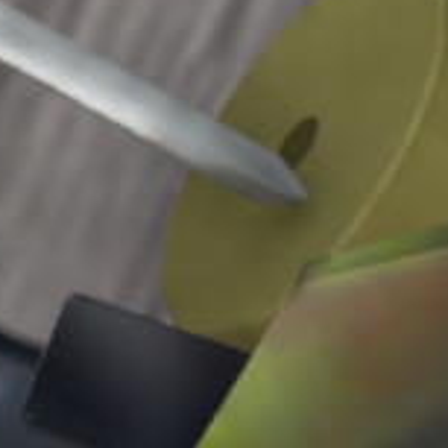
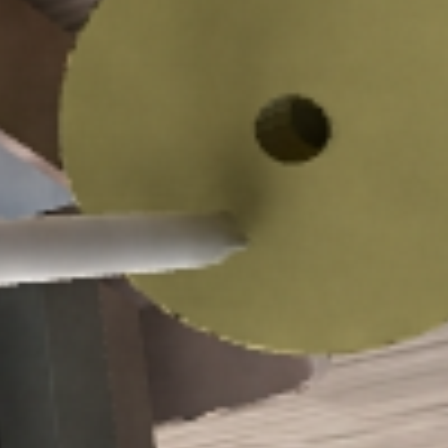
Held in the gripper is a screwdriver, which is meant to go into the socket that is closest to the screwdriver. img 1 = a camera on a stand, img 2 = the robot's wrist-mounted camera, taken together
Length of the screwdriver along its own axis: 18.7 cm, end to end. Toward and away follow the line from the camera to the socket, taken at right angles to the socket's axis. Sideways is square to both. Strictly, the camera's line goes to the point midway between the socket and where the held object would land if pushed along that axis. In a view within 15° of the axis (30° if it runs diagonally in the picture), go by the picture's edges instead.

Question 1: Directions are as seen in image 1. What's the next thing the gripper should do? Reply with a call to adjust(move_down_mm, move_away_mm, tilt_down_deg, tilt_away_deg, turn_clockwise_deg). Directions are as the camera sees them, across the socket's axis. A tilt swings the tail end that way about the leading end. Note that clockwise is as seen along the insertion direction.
adjust(-3.9, 9.9, -4, -7, 0)
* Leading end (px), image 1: (303, 200)
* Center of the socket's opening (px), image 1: (296, 144)
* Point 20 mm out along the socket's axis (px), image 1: (129, 35)
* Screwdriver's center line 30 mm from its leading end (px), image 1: (24, 45)
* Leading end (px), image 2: (239, 236)
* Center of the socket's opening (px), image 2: (292, 129)
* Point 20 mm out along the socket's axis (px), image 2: (227, 155)
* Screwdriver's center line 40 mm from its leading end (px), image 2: (59, 248)
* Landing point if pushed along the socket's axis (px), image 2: (241, 235)
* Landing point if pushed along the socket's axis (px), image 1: (309, 204)
